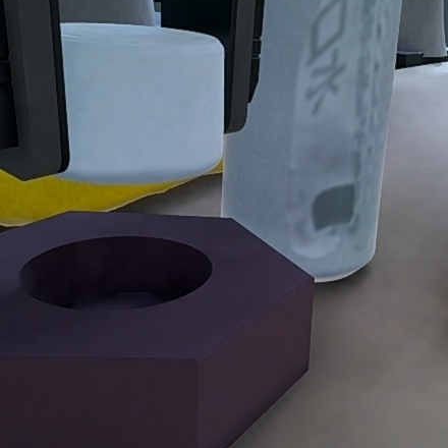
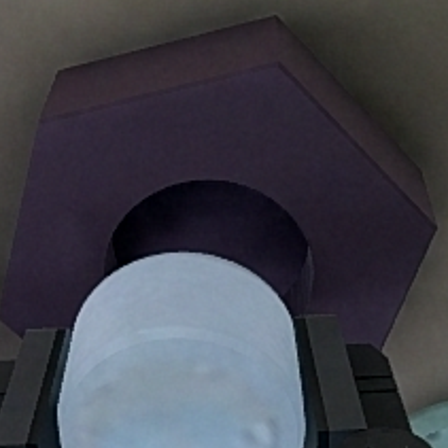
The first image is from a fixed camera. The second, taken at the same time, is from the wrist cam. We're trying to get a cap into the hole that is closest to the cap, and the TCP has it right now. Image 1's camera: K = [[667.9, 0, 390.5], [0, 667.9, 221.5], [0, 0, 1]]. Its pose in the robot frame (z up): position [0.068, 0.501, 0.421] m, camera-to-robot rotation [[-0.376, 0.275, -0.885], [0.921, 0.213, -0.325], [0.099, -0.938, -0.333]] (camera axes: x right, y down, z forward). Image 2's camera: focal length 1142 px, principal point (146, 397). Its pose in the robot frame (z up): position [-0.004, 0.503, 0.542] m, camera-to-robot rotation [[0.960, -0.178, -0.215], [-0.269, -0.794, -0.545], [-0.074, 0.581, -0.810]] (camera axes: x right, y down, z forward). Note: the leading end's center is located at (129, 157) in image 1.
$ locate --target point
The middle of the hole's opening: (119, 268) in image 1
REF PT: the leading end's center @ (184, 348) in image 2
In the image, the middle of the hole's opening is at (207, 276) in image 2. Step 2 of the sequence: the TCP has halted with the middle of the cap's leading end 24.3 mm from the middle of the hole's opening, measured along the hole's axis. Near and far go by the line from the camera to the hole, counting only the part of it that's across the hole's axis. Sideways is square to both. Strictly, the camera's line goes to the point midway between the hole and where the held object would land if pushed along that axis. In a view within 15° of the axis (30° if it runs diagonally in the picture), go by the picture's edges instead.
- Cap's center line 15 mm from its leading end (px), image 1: (126, 84)
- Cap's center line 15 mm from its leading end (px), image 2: (181, 400)
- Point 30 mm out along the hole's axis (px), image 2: (202, 367)
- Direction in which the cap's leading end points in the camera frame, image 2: [0.06, -0.58, 0.81]
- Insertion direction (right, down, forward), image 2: [0.07, -0.58, 0.81]
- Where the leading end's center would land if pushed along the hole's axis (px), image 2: (190, 276)
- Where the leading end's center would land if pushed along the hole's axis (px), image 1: (133, 265)
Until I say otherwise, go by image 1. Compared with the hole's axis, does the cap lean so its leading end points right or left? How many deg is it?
Right, 0.8°
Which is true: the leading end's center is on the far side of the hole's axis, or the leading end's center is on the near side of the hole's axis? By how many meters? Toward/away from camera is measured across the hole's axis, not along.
Far side, 0.0017 m
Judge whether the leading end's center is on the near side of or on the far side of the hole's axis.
Far side
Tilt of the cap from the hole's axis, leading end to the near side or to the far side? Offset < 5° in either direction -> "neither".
neither
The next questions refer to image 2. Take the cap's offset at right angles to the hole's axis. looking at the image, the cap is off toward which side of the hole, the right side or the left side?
the left side
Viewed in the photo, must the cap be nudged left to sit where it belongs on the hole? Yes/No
No
